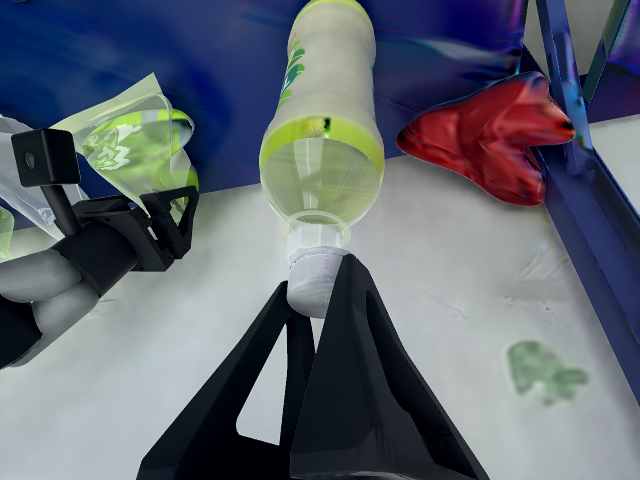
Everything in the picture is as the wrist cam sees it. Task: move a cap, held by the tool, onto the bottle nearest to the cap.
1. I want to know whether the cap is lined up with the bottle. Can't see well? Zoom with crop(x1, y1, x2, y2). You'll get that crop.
crop(210, 210, 370, 370)
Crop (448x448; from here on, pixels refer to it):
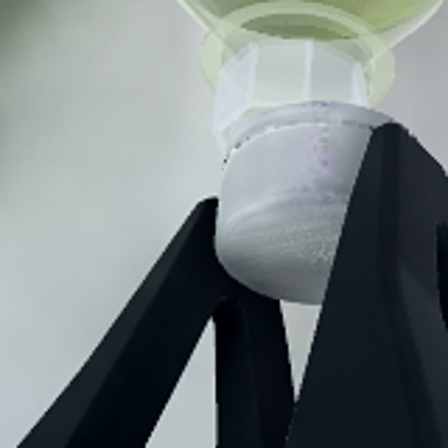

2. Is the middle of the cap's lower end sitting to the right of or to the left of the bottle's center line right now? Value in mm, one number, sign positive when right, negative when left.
5.3

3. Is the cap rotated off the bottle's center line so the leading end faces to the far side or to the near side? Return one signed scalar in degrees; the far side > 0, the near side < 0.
5.2

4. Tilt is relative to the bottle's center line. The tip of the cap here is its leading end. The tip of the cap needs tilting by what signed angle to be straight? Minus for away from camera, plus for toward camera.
+5.2°

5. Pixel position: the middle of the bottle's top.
(291, 142)

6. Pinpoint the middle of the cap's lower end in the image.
(324, 166)

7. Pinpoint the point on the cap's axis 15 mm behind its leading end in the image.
(321, 252)

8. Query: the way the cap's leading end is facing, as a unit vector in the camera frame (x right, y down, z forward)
[0.04, -0.75, 0.66]

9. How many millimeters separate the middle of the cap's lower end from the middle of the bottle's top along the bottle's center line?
4.0 mm

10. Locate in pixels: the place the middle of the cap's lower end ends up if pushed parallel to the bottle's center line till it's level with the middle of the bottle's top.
(325, 144)
